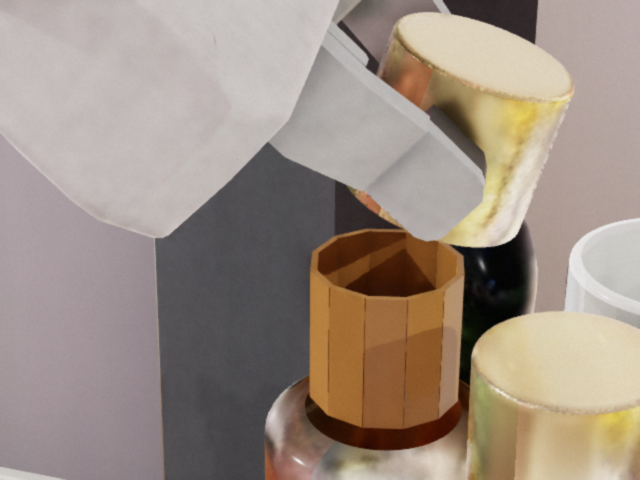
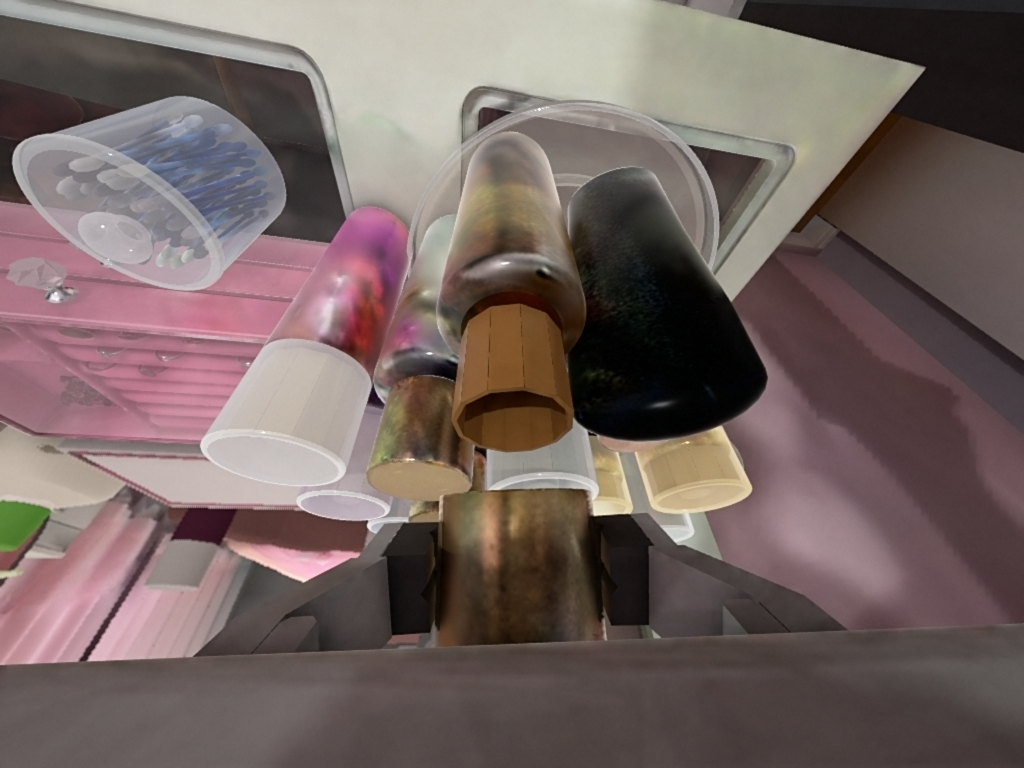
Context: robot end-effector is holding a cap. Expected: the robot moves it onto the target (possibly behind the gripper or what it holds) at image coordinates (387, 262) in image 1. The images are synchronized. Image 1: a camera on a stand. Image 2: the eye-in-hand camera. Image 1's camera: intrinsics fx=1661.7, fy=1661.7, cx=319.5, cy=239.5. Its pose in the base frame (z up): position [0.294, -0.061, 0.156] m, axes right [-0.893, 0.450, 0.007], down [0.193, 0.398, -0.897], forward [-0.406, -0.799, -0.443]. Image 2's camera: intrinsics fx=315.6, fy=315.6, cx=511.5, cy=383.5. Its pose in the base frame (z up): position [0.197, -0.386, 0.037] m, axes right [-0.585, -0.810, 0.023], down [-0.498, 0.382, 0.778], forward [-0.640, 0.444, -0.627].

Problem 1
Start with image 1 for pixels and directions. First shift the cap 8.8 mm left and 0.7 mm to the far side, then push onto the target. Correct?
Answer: No. Swing the cap's back end 16.8° left, pivoting on its leading end. Then make that move, and guide it straight on.
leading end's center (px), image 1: (430, 197)
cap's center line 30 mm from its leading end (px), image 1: (478, 72)
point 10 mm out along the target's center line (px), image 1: (388, 220)
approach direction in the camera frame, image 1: [-0.01, 0.90, 0.44]
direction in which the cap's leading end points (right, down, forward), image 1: [-0.29, 0.84, 0.45]
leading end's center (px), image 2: (515, 493)
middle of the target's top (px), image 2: (513, 424)
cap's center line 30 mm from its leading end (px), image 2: (520, 628)
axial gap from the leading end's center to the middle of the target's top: 16.2 mm
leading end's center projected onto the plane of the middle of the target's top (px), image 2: (514, 440)
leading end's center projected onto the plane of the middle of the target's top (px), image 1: (427, 265)

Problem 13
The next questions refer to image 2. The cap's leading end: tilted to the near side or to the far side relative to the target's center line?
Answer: near side

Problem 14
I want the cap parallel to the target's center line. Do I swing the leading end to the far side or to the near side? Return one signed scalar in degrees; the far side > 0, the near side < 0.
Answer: 16.8

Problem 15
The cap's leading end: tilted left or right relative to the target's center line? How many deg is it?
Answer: left, 0.3°
